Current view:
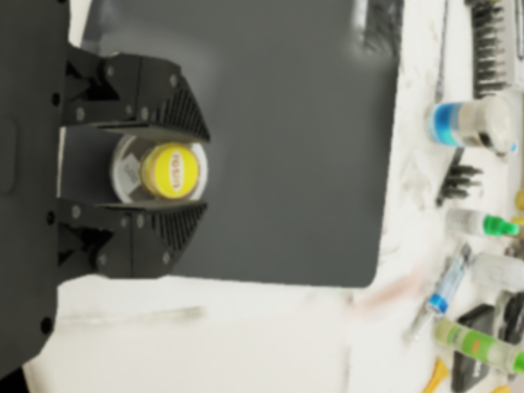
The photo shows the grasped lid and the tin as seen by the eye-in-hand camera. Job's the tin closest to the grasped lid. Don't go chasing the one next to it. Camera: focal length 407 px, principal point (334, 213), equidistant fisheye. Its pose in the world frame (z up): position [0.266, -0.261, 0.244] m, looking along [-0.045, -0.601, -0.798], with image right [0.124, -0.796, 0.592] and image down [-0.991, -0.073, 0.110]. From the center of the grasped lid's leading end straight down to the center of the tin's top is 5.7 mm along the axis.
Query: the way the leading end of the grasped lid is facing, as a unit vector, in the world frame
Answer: [-0.04, 0.18, -0.98]
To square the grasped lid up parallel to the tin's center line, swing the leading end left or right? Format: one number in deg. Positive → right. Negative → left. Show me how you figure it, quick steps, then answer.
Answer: Leading end at (170, 171)
10 mm back along its center line: (177, 171)
If it were straight, that would be at (174, 171)
The difference has a component of 3.4 px right
At about 1.85 px/mm, that's 3.4 / 1.85 = 1.8 mm
Its tail end leans asin(1.8 / 10) = 10° that way, so its leading end points left
Answer: 10
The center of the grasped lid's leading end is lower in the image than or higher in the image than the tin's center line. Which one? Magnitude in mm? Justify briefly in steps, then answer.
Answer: Leading end at (170, 171), tin at (167, 171)
Gap along the axis ≈ 5.7 mm
Pushed straight on, it lands at (167, 170)
Its miss has a component of 1.0 px up in the image
Scale that way ≈ 1.83 px/mm
Offset = 1.0 / 1.83 = 0.5 mm
Answer: Higher, 0.5 mm
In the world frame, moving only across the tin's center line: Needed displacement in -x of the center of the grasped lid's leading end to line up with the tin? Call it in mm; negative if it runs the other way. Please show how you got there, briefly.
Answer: Move right ≈ -0.4 mm, along [0.15, -0.99, 0.00]
Move down in the image ≈ 0.5 mm, along [-0.99, -0.15, 0.00]
x: -0.4 × 0.15 + 0.5 × -0.99 = -0.6 mm
Answer: 0.6
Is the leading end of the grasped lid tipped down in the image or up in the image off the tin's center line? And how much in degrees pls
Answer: 0°
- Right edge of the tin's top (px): (190, 170)
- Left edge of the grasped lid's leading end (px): (144, 172)
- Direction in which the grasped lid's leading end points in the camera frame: [-0.73, -0.09, 0.68]
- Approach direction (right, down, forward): [-0.59, -0.11, 0.80]
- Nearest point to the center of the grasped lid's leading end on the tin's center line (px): (169, 172)
